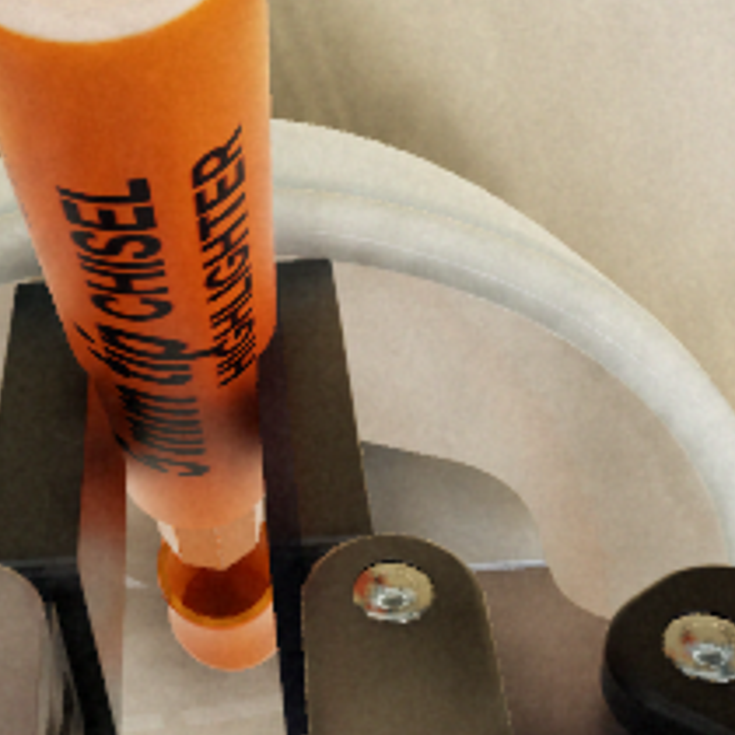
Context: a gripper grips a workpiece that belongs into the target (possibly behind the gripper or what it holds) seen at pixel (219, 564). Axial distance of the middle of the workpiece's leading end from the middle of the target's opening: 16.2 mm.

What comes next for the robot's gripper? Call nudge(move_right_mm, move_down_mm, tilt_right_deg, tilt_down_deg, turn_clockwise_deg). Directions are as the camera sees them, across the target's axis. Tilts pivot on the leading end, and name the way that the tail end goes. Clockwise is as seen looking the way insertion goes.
nudge(0.1, 1.9, 0, 0, 0)

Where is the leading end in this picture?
(211, 519)

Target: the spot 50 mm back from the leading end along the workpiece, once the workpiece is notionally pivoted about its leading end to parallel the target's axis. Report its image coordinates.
(179, 373)
